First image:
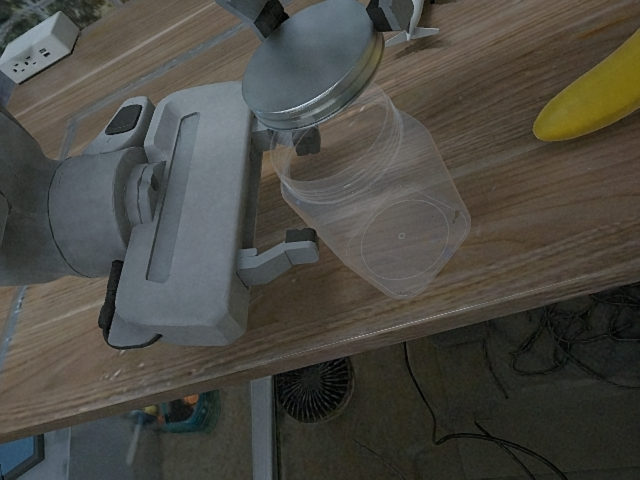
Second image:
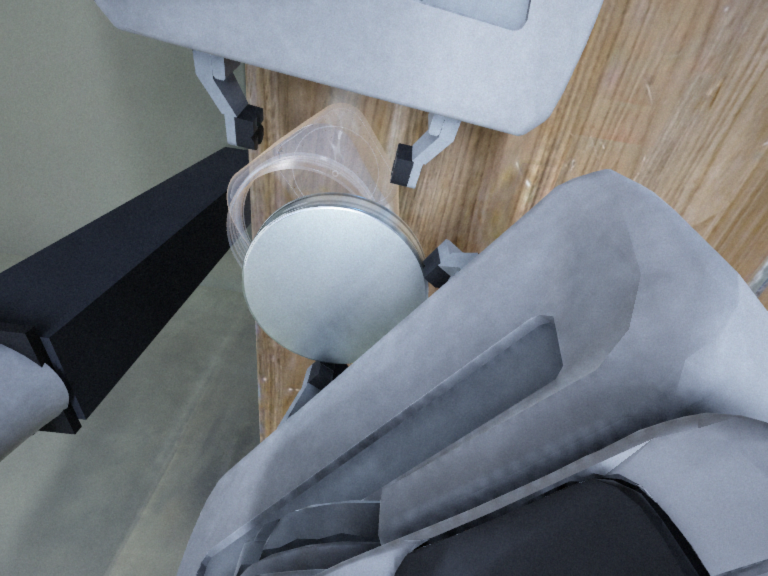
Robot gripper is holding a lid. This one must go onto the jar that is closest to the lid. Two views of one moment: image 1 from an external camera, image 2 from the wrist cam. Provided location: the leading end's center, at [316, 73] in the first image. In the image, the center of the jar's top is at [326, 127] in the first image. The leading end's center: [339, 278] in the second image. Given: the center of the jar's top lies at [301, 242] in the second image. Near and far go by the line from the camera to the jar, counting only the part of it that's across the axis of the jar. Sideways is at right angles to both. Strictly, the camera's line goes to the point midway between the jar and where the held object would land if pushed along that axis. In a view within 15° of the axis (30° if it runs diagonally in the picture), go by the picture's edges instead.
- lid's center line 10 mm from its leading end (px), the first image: [307, 60]
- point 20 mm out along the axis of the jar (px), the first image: [309, 104]
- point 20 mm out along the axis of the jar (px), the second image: [292, 260]
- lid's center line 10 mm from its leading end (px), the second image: [336, 289]
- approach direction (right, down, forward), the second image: [0.02, -0.54, 0.84]
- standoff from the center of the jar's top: 20.4 mm
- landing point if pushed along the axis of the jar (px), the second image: [344, 258]
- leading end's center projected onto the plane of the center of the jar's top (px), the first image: [332, 98]
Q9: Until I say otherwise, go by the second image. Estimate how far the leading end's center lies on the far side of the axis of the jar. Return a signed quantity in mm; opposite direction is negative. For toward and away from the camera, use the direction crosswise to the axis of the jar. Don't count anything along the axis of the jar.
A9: 0.6
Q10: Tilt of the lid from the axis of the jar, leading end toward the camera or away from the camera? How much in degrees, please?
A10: 1° away
